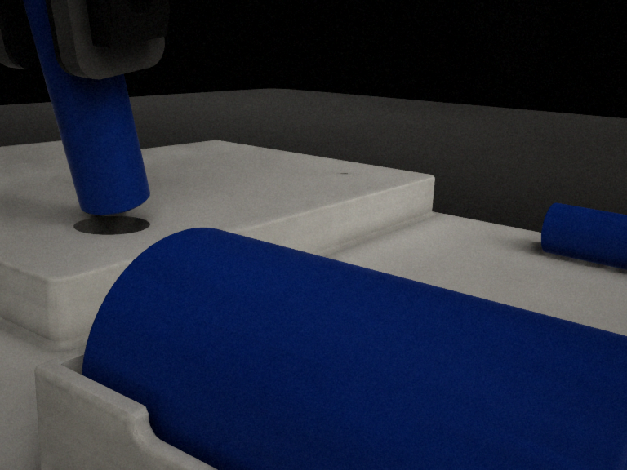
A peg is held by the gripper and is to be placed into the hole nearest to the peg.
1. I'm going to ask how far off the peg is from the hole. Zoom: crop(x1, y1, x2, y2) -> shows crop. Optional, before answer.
crop(10, 0, 250, 240)
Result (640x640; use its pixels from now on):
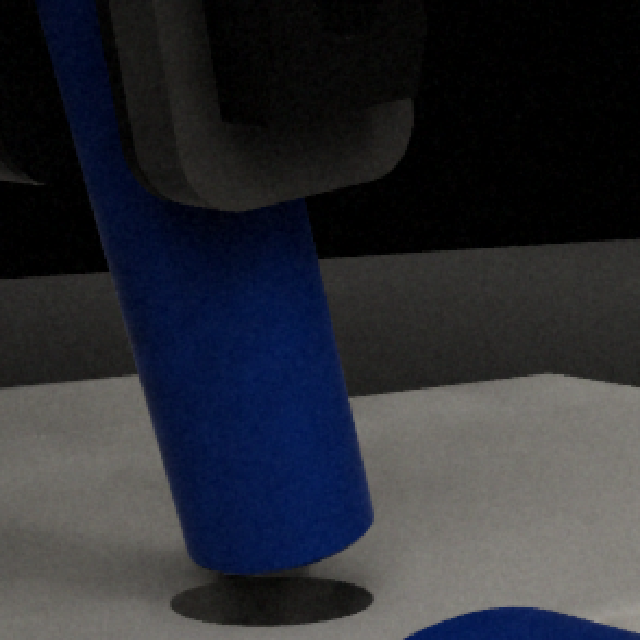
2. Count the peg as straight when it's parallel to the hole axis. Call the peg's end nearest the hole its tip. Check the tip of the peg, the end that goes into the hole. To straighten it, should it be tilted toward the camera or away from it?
Toward the camera
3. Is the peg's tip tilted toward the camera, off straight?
No.
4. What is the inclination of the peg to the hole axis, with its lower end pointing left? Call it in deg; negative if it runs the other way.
-11
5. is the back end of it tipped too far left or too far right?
left
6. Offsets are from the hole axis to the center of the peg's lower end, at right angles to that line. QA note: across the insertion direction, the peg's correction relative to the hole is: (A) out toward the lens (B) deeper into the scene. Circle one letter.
A
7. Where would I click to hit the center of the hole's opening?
(273, 599)
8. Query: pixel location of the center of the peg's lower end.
(283, 536)
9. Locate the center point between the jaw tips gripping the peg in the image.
(176, 78)
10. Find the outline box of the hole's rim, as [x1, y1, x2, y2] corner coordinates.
[170, 575, 371, 625]
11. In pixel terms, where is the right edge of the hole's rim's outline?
(373, 596)
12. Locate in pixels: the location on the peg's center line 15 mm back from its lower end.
(242, 373)
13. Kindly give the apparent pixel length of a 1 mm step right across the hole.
12.0
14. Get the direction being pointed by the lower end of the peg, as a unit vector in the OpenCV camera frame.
[0.10, 0.88, 0.46]
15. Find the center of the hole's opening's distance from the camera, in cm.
17.1 cm
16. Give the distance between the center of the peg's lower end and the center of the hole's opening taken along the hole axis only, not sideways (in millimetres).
5.3
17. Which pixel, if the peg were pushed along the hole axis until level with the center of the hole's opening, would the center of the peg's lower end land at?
(285, 595)
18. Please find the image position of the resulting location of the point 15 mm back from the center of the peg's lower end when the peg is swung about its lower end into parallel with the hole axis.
(277, 363)
